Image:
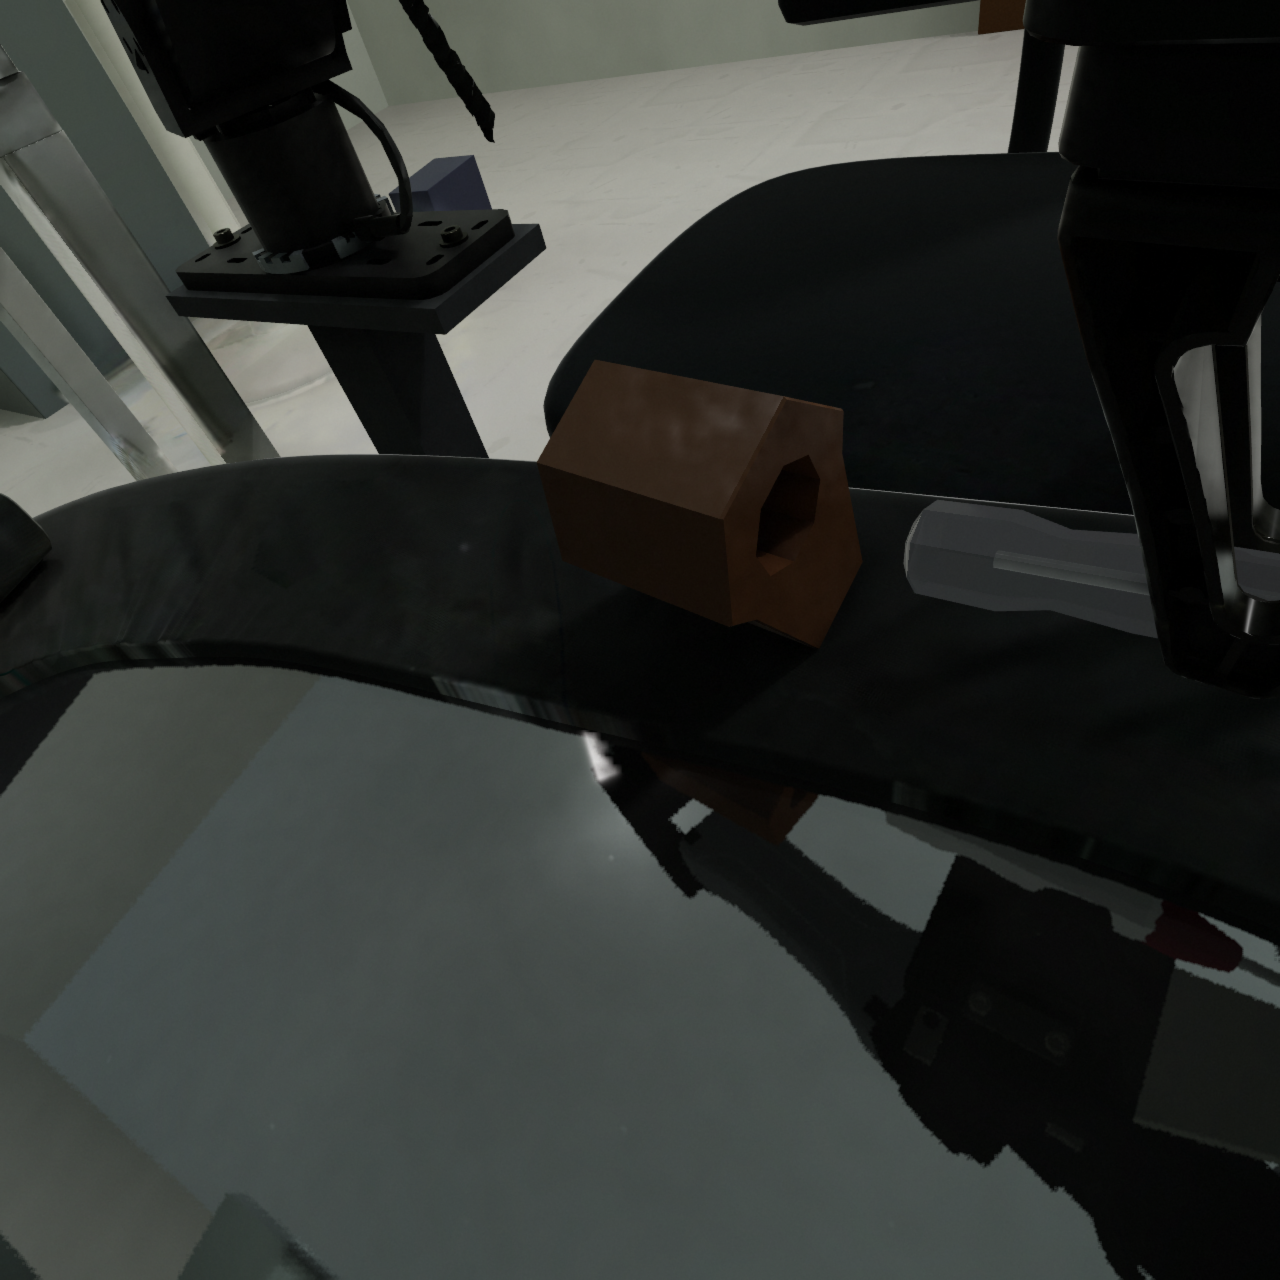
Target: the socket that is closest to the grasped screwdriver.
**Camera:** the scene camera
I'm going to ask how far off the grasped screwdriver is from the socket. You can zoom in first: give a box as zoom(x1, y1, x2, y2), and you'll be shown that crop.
zoom(550, 250, 1200, 900)
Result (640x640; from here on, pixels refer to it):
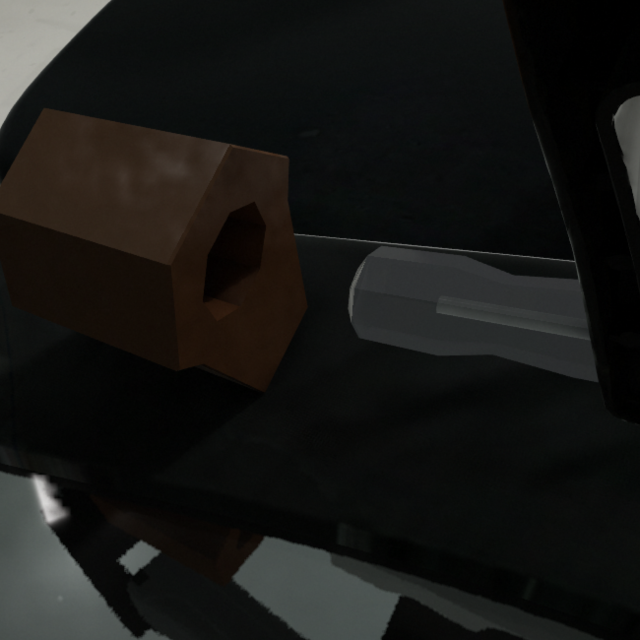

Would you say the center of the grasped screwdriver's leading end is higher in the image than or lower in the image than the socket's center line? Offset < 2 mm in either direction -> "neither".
neither

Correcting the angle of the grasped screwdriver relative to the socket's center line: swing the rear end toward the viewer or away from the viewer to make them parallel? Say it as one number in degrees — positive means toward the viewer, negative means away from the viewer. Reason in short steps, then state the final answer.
Leading end at (359, 290)
30 mm back along its center line: (544, 322)
If it were straight, that would be at (538, 341)
The difference has a component of 0.7 px toward the viewer
At about 0.66 px/mm, that's 0.7 / 0.66 = 1.1 mm
Its rear end leans asin(1.1 / 30) = 2° that way, so its leading end points away from the viewer
So: -2

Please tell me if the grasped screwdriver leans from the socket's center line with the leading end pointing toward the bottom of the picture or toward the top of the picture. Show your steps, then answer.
Leading end at (359, 290)
30 mm back along its center line: (544, 322)
If it were straight, that would be at (538, 341)
The difference has a component of 19.8 px toward the top of the picture
At about 6.45 px/mm, that's 19.8 / 6.45 = 3.1 mm
Its rear end leans asin(3.1 / 30) = 6° that way, so its leading end points toward the bottom of the picture
So: Down

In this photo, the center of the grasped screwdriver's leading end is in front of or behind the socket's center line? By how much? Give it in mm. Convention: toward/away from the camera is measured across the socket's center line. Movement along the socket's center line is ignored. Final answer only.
Behind, 5.5 mm

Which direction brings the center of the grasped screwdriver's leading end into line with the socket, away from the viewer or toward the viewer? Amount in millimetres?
Toward, 5.5 mm

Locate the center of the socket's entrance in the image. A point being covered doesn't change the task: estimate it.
(235, 262)

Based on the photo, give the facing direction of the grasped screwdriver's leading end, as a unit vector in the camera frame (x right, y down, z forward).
[-0.77, -0.24, 0.59]

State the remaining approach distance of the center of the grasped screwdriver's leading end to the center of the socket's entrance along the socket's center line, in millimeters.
22.7 mm

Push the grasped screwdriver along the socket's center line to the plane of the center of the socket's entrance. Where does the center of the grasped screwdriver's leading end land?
(249, 259)
